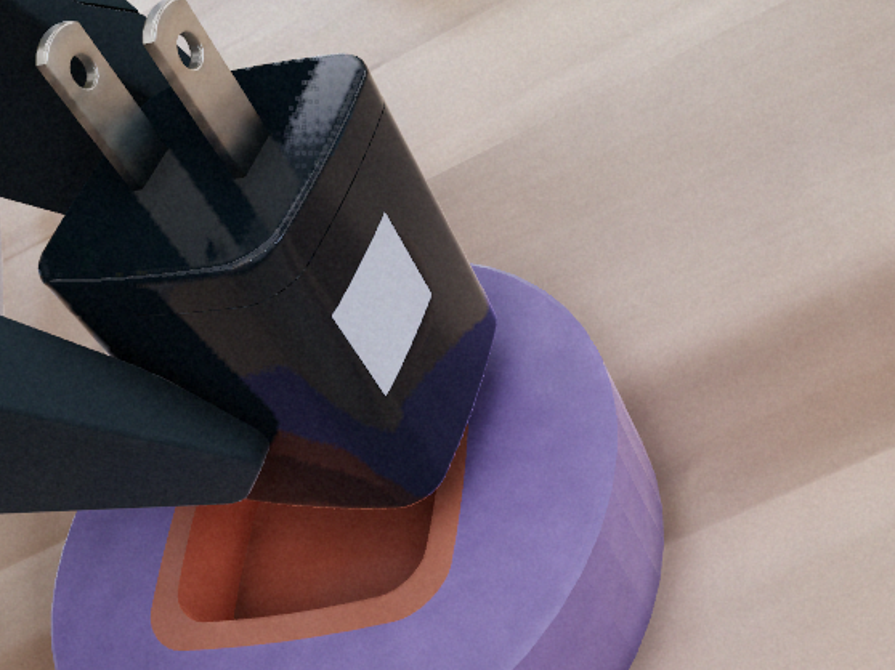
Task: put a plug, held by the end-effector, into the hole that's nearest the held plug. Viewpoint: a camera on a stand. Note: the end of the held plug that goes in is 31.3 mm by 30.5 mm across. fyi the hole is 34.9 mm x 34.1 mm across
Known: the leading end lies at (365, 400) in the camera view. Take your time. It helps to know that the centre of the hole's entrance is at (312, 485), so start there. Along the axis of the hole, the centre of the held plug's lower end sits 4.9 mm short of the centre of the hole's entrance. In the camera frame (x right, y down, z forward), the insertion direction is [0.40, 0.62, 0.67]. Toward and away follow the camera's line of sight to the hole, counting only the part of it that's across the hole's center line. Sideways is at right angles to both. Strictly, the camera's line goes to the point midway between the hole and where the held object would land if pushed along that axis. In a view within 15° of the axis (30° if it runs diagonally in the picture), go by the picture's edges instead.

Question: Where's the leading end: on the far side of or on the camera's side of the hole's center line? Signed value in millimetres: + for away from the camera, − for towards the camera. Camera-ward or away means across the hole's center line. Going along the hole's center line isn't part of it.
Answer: 0.6

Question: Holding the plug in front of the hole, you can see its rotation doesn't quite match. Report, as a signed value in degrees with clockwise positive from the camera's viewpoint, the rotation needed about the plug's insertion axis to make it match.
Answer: -13.2 degrees

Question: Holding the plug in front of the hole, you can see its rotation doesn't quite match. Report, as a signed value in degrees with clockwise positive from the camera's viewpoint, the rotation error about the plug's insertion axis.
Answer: +13.2 degrees

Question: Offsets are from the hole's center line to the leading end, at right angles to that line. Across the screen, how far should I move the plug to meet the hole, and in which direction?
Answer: 11.4 mm to the left

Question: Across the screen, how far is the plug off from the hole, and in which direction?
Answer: 11.4 mm to the right

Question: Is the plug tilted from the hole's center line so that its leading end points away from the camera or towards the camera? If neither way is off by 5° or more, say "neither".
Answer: neither

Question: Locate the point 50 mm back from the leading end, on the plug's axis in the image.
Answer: (130, 63)

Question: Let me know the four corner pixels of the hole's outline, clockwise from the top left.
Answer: (225, 401), (451, 350), (425, 594), (162, 631)

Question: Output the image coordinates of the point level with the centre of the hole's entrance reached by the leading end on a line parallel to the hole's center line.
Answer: (383, 424)

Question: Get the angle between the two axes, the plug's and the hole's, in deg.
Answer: 1.4°
